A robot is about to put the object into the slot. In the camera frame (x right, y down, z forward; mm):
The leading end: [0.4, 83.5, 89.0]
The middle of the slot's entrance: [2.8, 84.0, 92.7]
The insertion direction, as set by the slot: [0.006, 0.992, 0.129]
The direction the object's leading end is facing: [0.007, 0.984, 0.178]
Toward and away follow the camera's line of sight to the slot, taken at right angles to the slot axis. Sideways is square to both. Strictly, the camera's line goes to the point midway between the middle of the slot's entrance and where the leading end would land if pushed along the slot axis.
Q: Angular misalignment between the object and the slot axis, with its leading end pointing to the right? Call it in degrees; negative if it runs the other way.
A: 0

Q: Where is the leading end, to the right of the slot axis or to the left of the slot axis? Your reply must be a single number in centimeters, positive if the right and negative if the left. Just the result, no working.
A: -0.2

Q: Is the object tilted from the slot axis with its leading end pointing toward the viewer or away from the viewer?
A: away

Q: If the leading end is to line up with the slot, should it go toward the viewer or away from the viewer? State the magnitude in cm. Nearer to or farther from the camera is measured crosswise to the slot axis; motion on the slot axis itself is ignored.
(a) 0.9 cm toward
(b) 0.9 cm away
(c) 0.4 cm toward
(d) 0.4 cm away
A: d
